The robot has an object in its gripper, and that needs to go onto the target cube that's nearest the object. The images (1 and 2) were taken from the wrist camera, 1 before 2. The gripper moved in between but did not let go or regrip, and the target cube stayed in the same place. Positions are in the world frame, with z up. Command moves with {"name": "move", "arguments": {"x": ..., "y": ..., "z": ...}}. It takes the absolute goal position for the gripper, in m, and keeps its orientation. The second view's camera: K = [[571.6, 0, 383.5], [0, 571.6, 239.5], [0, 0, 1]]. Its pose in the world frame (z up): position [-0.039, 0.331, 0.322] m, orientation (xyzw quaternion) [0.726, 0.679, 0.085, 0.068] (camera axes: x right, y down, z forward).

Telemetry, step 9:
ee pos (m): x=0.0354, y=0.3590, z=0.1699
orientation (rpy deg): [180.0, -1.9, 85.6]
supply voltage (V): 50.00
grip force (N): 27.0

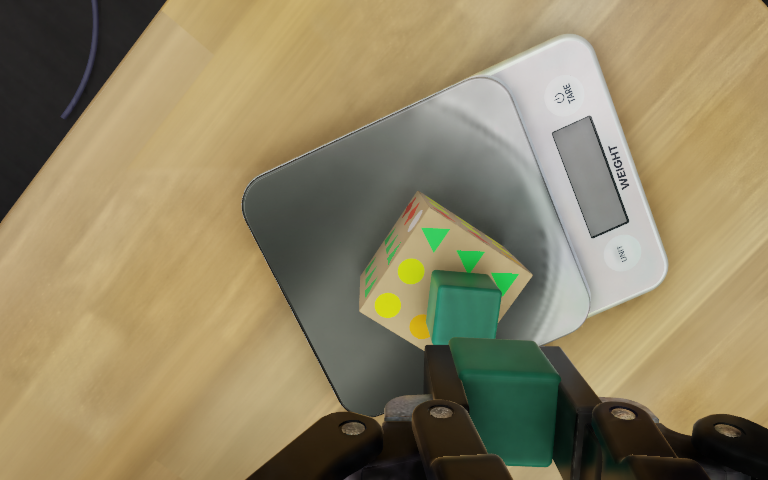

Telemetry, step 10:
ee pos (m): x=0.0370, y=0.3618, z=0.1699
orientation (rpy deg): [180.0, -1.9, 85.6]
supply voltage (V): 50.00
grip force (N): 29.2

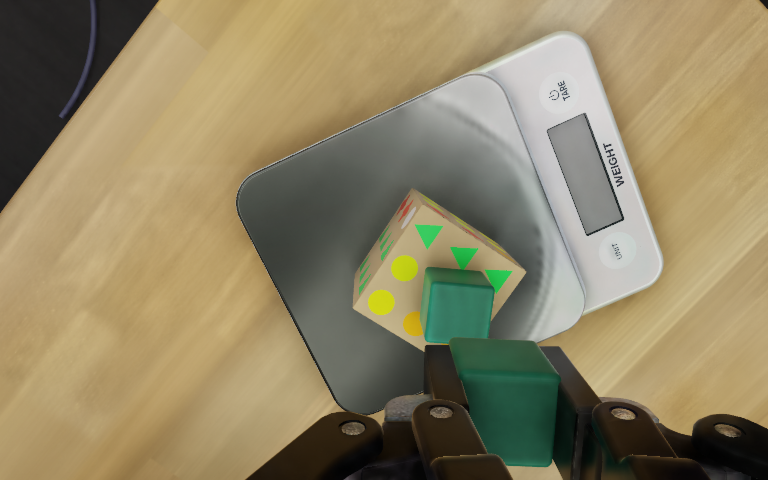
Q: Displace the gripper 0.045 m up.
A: {"name": "move", "arguments": {"x": 0.0370, "y": 0.3618, "z": 0.2149}}
